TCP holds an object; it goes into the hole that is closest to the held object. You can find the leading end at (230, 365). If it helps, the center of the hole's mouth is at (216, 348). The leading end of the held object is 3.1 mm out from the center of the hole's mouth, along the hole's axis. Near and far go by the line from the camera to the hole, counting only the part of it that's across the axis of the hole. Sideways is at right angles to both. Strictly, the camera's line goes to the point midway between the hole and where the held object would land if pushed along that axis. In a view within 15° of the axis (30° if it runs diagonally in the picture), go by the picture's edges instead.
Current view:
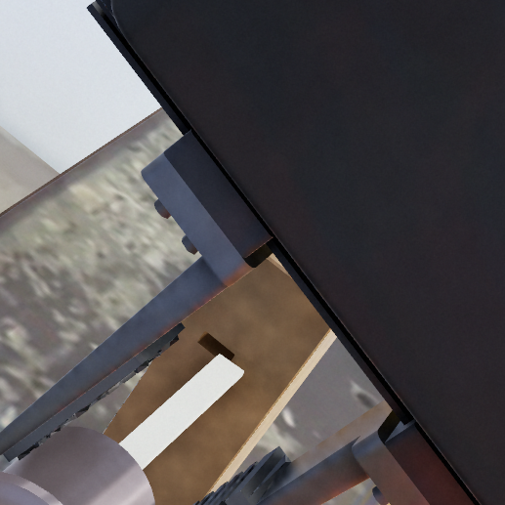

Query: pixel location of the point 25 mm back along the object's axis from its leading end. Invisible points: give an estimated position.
(177, 413)
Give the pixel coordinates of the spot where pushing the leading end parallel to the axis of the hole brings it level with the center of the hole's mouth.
(235, 360)
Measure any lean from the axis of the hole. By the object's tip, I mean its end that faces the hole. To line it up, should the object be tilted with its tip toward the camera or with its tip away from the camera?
Tilt it 7° with its tip away from the camera.
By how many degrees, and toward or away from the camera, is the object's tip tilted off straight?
7 degrees, toward the camera.
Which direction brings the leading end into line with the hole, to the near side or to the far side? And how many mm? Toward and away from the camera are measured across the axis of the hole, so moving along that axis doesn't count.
Far side, 1.7 mm
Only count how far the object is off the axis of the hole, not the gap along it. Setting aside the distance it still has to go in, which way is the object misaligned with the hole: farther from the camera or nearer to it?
Nearer
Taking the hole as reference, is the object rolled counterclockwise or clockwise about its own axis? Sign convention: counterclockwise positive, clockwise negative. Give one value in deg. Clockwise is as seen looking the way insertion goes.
6
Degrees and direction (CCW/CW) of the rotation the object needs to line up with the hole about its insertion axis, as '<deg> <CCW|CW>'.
6 CW
